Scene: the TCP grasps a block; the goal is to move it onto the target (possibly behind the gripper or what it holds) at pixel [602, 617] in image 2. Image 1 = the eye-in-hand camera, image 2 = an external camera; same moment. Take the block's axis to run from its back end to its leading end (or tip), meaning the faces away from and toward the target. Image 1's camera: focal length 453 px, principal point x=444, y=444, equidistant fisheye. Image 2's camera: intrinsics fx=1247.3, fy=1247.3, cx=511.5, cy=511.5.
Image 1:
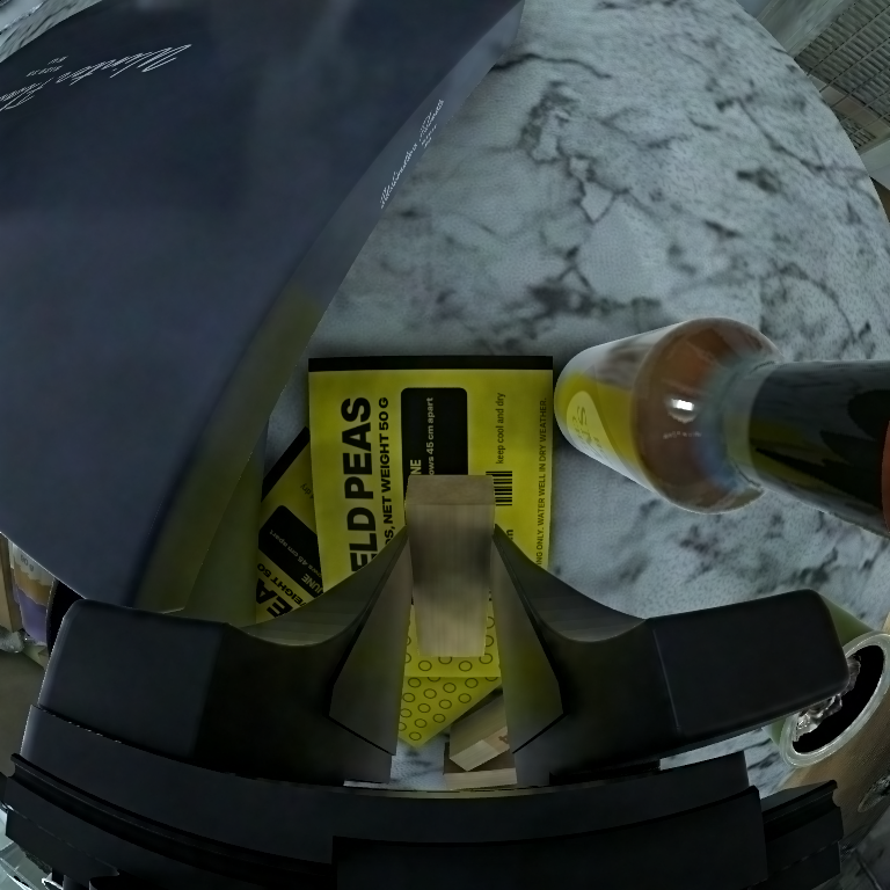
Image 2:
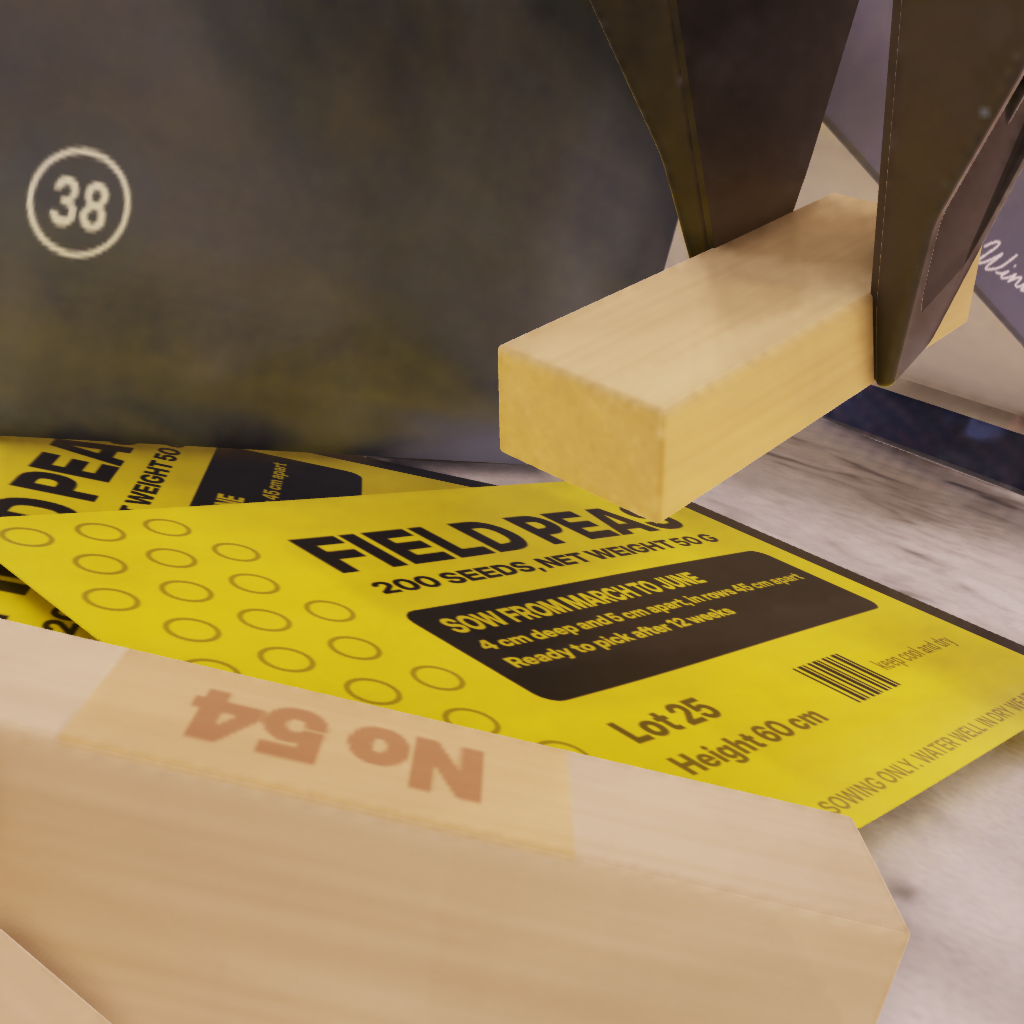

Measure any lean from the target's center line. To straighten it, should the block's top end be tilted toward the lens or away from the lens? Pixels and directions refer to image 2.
Away from the lens, 20 degrees.
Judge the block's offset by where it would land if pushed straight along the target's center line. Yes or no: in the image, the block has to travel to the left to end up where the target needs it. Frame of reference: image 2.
Yes
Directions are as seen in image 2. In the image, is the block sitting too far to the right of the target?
Yes
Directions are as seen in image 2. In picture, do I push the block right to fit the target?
No
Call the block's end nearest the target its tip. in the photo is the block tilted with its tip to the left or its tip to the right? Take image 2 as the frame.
right
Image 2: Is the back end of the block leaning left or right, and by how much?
Left, 11°
